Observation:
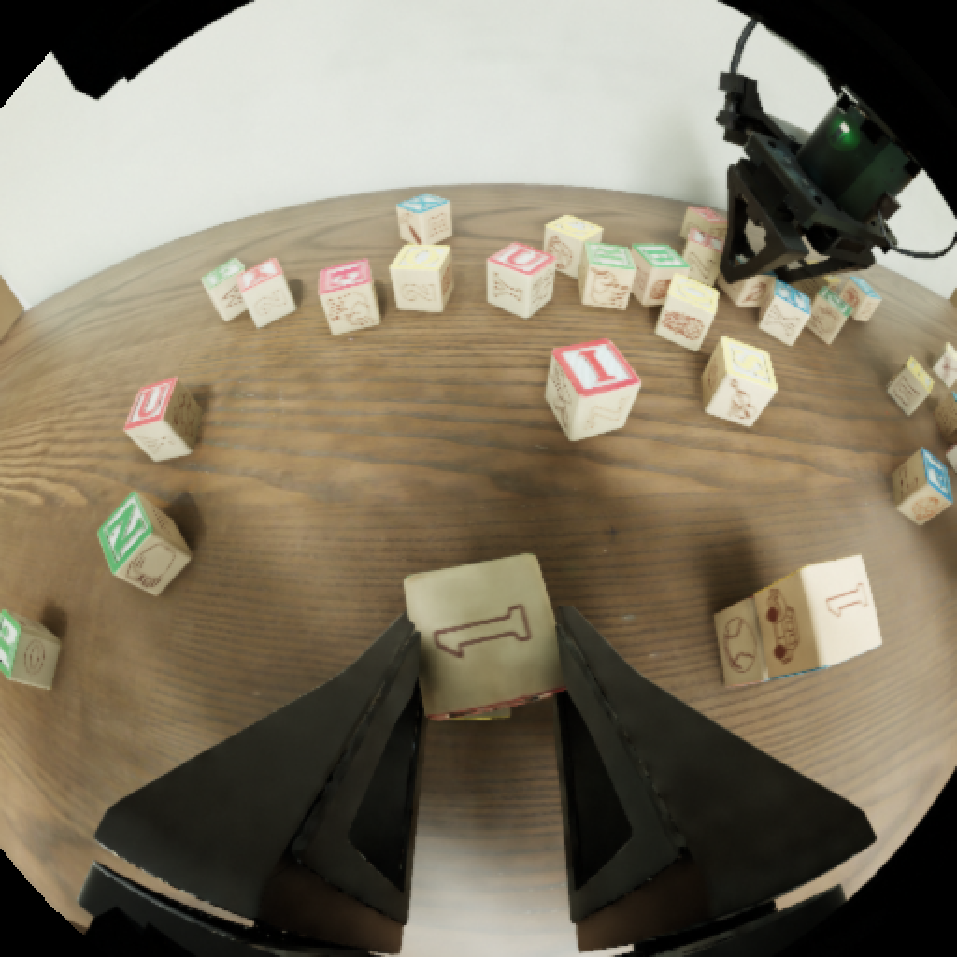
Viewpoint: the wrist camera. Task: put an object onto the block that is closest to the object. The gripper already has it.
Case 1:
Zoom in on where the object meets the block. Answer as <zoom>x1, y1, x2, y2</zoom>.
<zoom>290, 520, 600, 830</zoom>
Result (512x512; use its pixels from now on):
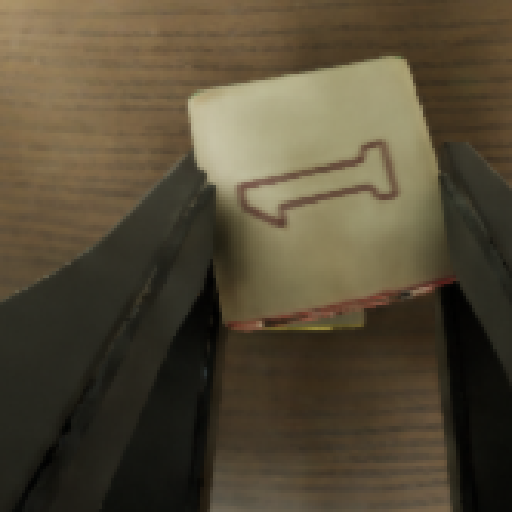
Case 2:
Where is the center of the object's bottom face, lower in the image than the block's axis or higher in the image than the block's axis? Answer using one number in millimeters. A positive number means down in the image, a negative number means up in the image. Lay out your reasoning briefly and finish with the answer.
Leading end at (316, 225), block at (274, 244)
Gap along the axis ≈ 8.3 mm
Pushed straight on, it lands at (317, 230)
Its miss has a component of 14.2 px up in the image
Scale that way ≈ 5.6 px/mm
Offset = 14.2 / 5.6 = 2.5 mm
=> -2.5
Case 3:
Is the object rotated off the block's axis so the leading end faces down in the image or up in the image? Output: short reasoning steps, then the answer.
Leading end at (316, 225)
30 mm back along its center line: (323, 183)
If it were straight, that would be at (314, 202)
The difference has a component of 18.9 px up in the image
At about 8.05 px/mm, that's 18.9 / 8.05 = 2.3 mm
Its tail end leans asin(2.3 / 30) = 4° that way, so its leading end points down in the image
=> down
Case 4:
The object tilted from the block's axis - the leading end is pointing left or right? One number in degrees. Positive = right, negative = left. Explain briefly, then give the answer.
Leading end at (316, 225)
30 mm back along its center line: (323, 183)
If it were straight, that would be at (314, 202)
The difference has a component of 8.1 px right
At about 8.33 px/mm, that's 8.1 / 8.33 = 1.0 mm
Its tail end leans asin(1.0 / 30) = 2° that way, so its leading end points left
=> -2
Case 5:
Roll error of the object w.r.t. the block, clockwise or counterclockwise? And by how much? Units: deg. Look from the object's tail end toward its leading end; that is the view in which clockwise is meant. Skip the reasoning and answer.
counterclockwise, 10 degrees
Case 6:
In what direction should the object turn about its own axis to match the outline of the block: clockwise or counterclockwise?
clockwise
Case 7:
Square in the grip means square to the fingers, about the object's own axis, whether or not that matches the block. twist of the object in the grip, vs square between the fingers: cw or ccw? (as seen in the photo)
ccw
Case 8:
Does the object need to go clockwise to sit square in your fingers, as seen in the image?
Yes
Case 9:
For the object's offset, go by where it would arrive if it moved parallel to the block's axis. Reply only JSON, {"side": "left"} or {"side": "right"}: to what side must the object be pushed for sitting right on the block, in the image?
{"side": "left"}
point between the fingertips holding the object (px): (330, 175)
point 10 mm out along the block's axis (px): (270, 240)
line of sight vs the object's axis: 10 degrees
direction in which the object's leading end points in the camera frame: [-0.02, 0.57, 0.82]
